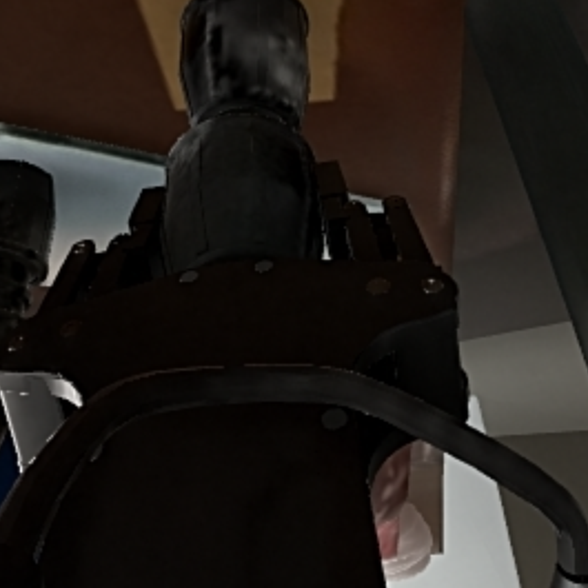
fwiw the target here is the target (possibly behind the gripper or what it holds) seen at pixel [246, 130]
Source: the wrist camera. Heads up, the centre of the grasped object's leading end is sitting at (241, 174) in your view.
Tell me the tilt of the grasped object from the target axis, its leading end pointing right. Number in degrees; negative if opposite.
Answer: -1
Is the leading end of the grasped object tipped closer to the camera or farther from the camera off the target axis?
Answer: farther
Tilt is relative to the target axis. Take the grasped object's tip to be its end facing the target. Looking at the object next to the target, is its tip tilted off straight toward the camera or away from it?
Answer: Its tip is tilted off away from the camera.
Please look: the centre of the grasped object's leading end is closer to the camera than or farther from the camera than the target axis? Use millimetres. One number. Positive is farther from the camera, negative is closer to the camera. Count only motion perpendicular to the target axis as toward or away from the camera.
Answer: 3.9
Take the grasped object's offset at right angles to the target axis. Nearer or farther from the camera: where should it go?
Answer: nearer
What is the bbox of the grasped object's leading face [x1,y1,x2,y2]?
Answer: [165, 112, 317, 230]
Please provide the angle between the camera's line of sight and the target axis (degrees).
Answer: 55 degrees
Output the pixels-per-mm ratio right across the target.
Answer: 3.2
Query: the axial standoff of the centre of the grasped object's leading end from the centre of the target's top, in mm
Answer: 13.5 mm
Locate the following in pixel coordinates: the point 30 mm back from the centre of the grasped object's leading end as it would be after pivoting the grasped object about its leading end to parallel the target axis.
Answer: (242, 270)
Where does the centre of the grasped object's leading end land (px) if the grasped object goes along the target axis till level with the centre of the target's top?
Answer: (241, 137)
